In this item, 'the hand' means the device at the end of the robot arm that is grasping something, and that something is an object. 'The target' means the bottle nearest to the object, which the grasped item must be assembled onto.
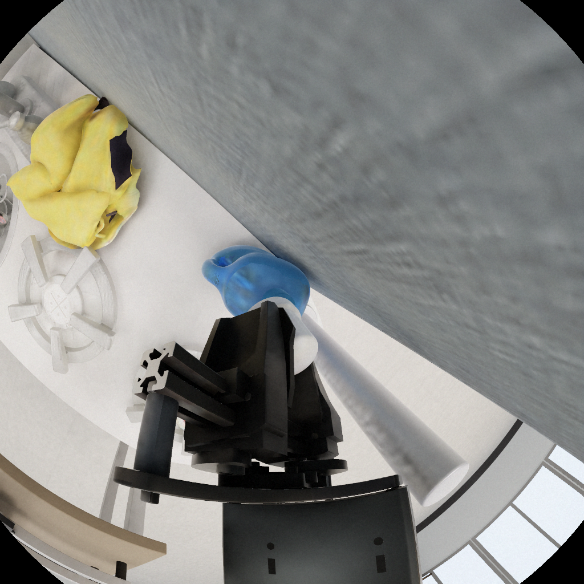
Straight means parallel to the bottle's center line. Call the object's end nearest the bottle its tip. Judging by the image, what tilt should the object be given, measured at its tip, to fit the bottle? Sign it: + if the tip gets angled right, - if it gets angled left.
13°
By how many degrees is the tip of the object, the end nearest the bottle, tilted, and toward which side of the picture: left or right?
13° to the left
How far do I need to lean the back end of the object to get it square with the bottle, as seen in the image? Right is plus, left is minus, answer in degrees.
-13°
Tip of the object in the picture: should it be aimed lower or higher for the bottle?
lower
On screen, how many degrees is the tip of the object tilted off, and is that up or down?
16°, up
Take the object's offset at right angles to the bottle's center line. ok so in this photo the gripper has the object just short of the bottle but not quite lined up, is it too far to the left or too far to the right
too far to the left
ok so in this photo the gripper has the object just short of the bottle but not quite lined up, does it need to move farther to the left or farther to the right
farther to the right
